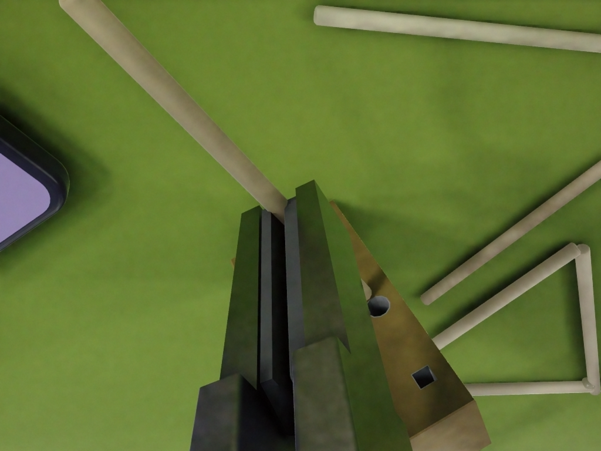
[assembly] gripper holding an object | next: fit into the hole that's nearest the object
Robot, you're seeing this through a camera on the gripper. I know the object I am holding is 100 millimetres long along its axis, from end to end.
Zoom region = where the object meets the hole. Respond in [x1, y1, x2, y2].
[320, 250, 420, 350]
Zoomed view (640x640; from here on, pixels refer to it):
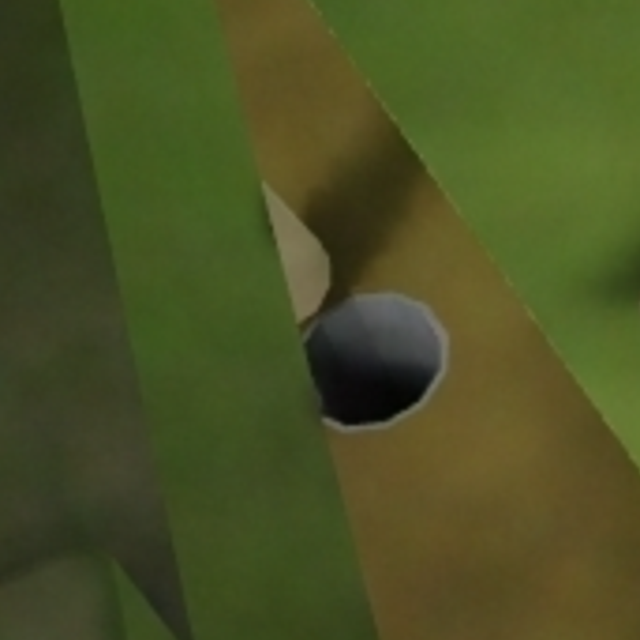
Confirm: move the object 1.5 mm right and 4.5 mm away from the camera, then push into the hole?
No. That move goes the wrong way. Swing the object's tail end 9° right and 9° away from the camera, pivoting on its leading end. Move the object 1.5 mm right and 4.5 mm toward the camera. Then push it straight in.
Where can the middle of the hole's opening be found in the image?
[368, 361]
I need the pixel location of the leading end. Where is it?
[285, 284]
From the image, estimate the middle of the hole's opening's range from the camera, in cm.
15.3 cm
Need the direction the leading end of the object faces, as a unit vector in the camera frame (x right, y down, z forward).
[0.44, 0.46, 0.77]
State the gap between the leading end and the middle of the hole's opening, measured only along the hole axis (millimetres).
0.7
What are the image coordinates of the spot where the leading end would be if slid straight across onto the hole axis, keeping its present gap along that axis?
[363, 351]
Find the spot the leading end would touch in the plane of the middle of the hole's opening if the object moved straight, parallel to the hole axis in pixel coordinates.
[290, 294]
